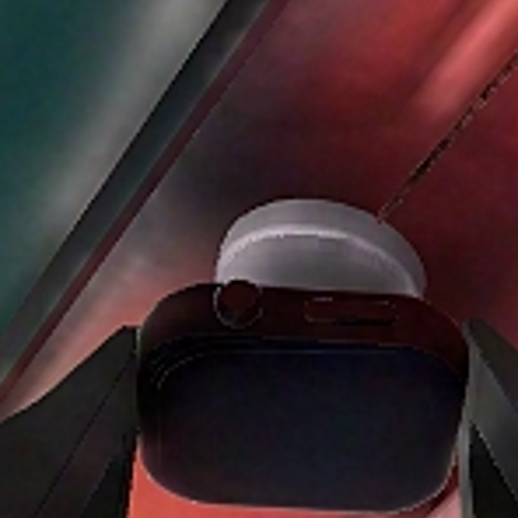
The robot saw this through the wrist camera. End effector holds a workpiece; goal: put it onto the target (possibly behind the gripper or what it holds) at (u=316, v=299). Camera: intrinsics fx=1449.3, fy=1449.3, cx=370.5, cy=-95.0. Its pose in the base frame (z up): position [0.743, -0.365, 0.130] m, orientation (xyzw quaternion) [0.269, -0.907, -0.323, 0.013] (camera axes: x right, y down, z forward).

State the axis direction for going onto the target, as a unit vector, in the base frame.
[0.00, 0.00, -1.00]

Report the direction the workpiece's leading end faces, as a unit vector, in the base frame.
[0.11, 0.07, -0.99]

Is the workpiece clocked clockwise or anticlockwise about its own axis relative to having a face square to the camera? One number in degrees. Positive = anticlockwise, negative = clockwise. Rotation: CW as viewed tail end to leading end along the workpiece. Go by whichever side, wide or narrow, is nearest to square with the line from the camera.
0

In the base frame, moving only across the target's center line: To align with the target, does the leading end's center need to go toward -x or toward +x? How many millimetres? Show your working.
Move to the right ≈ 0.0 mm, along [-0.93, -0.36, 0.00]
Move away from the viewer ≈ -1.7 mm, along [-0.36, 0.93, 0.00]
x: 0.0 × -0.93 + -1.7 × -0.36 = 0.6 mm
Final answer: 0.6 mm +x

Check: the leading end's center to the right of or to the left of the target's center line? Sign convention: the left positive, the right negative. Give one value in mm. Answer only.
0.0

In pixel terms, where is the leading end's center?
(302, 363)

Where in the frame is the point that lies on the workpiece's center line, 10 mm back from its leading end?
(298, 427)

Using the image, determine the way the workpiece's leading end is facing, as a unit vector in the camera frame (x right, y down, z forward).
[0.02, -0.60, 0.80]

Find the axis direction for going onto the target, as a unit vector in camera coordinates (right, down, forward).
[0.15, -0.59, 0.79]

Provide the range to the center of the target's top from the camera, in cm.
21.3 cm

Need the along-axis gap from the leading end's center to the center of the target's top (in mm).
9.4

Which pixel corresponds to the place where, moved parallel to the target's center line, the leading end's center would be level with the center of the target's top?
(314, 307)

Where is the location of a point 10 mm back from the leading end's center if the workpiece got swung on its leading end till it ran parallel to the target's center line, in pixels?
(288, 426)
